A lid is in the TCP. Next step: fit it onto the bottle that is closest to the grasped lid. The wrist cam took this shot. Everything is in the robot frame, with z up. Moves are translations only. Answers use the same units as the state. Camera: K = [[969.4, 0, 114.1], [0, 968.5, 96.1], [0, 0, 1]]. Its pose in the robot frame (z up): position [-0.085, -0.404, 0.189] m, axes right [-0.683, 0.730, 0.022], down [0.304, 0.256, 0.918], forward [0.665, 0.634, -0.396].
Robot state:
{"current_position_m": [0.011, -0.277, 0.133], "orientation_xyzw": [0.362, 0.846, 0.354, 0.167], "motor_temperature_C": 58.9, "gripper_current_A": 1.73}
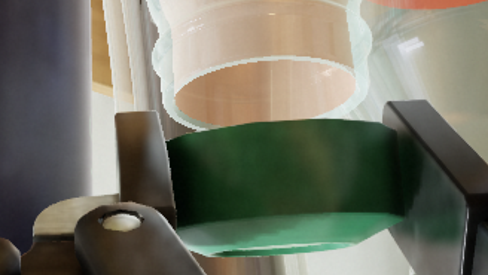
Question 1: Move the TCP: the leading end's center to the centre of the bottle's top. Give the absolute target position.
[0.011, -0.277, 0.125]
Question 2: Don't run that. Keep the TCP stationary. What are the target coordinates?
[0.011, -0.277, 0.133]
